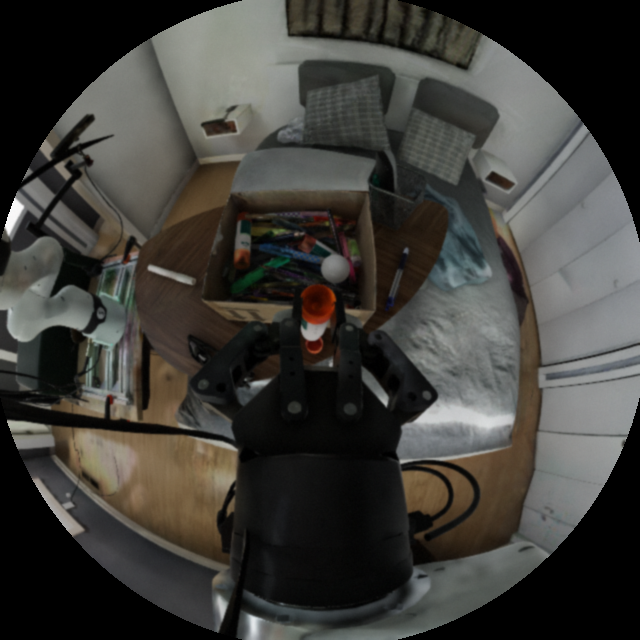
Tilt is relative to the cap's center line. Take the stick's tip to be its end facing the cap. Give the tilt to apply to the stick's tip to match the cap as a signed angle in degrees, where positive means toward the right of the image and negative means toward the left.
+5°
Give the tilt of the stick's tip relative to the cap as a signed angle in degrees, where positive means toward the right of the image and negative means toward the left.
-5°
